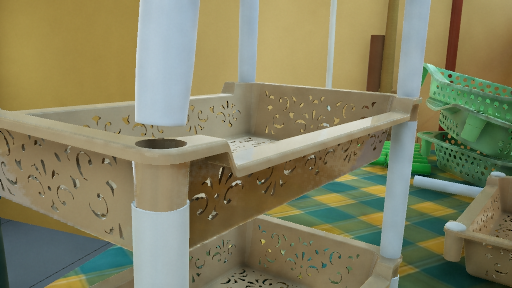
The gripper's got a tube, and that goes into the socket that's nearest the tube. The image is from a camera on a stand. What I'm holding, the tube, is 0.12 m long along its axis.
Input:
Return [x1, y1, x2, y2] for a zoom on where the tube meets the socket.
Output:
[50, 0, 280, 230]
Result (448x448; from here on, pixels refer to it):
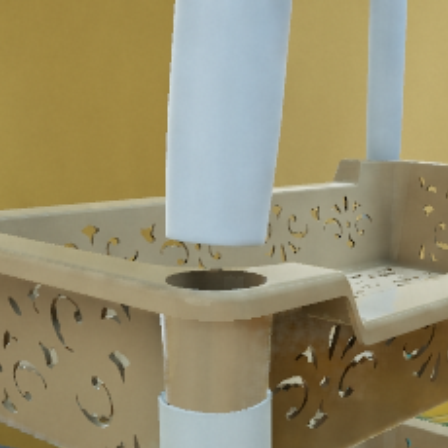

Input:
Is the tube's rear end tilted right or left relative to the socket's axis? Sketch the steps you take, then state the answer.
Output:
Leading end at [215, 241]
30 mm back along its center line: [230, 43]
If it were straight, that would be at [213, 40]
The difference has a component of 18.1 px right
At about 6.84 px/mm, that's 18.1 / 6.84 = 2.6 mm
Its rear end leans asin(2.6 / 30) = 5° that way, so its leading end points left
Final answer: right

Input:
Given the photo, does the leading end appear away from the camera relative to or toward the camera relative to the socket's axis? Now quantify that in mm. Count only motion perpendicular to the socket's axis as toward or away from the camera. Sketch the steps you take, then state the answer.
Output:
Leading end at [215, 241], socket at [217, 280]
Gap along the axis ≈ 7.0 mm
Pushed straight in, it lands at [216, 285]
Its miss has a component of 5.3 px toward the camera
Scale that way ≈ 1.31 px/mm
Offset = 5.3 / 1.31 = 4.0 mm
Final answer: toward, 4.0 mm

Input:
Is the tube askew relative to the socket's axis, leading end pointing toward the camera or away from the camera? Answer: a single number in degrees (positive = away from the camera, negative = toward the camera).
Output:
-5
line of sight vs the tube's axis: 86°
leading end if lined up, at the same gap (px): [216, 237]
